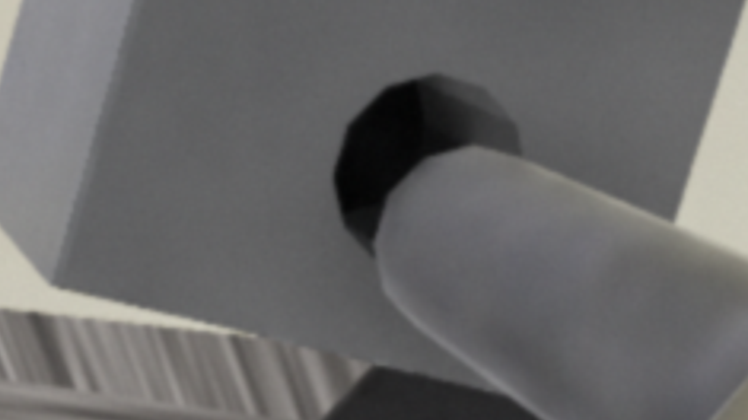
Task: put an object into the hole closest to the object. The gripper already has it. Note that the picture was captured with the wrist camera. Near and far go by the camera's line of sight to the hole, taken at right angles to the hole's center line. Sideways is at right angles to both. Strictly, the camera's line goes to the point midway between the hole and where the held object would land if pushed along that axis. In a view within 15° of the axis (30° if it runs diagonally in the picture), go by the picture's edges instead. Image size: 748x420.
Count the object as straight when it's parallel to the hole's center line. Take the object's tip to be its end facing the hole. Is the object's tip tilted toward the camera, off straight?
No.
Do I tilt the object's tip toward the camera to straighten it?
Yes.
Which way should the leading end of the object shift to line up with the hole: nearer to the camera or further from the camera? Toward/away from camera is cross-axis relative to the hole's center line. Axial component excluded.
further
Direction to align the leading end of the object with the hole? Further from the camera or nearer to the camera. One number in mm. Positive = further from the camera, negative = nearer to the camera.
5
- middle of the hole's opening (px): [430, 175]
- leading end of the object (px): [461, 238]
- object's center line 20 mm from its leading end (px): [577, 305]
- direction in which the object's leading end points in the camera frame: [-0.28, -0.18, 0.94]
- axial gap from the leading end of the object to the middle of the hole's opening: 22 mm
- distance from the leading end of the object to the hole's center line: 6 mm
